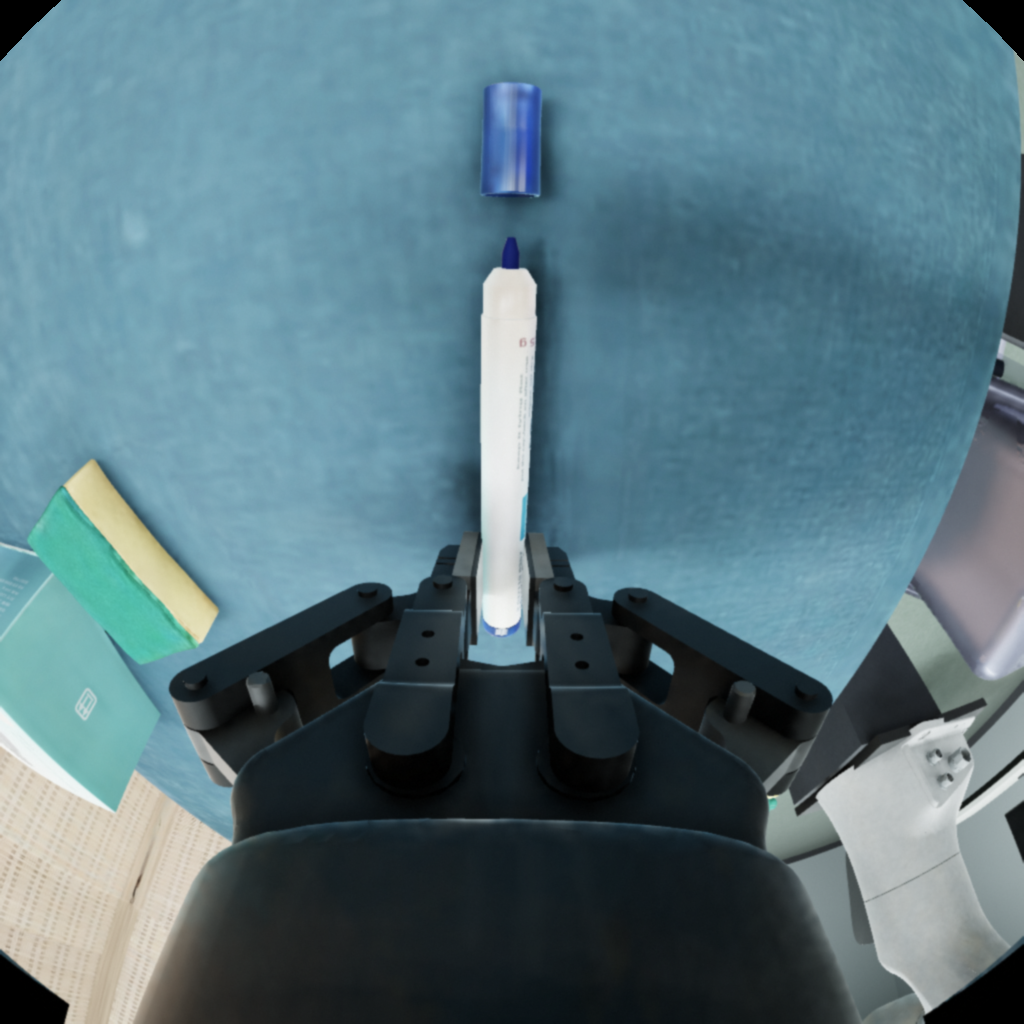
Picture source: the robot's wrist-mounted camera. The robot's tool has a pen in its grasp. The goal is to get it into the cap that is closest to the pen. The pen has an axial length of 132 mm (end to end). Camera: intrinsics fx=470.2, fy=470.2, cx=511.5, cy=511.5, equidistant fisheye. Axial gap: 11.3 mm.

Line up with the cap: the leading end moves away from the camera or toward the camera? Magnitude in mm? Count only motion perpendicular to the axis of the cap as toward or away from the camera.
Can't tell exactly from this view: somewhere between 2.0 mm toward and 14.0 mm away. A closer look or another angle would help.
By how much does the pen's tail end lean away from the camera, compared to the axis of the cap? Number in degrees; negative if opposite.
0
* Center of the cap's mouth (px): (510, 195)
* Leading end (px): (511, 237)
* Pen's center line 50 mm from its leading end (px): (506, 421)
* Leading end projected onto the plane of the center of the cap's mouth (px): (512, 193)
